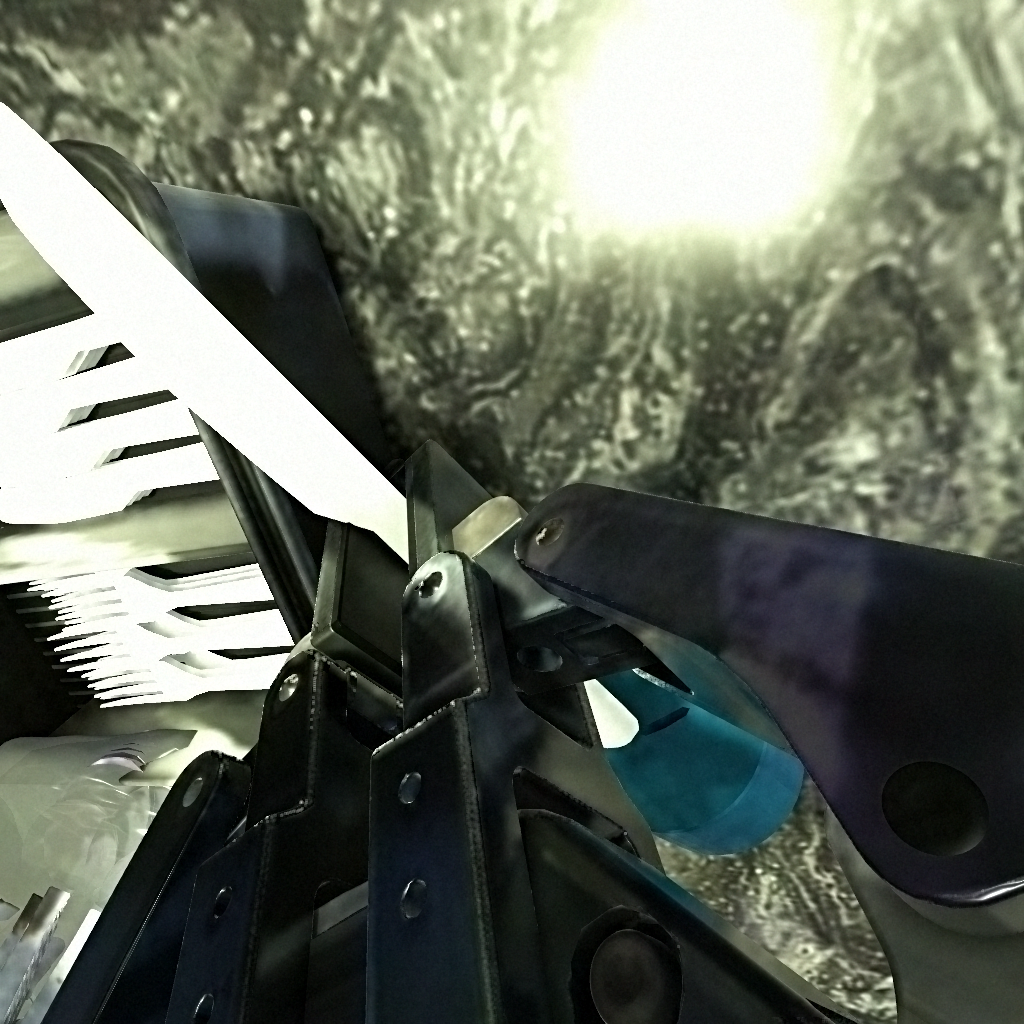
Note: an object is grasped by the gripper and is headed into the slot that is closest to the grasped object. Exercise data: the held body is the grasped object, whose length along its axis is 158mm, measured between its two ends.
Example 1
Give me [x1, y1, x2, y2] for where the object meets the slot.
[560, 650, 760, 850]
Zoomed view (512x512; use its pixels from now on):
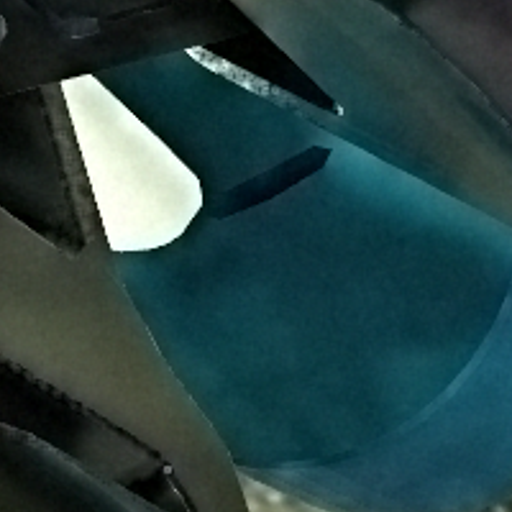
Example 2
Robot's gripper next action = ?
Swing the object's tail end 7 deg toward the bottom of the picture and 13 deg to the near side, pivoting on its leading end. Move the object 0.89 cm toward the top of the picture and 0.28 cm to the near side. Then guide it straight in.
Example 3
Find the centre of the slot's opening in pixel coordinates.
(268, 185)
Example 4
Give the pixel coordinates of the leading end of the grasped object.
(167, 236)
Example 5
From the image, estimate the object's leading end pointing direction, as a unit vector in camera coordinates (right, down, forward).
[0.63, 0.66, 0.42]
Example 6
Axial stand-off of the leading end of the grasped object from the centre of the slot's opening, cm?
0.57 cm
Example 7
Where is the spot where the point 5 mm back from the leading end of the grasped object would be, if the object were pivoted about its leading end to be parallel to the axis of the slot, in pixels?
(140, 219)
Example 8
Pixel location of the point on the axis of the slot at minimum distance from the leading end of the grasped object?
(240, 165)
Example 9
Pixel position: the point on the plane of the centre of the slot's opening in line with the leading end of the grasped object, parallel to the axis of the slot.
(196, 254)
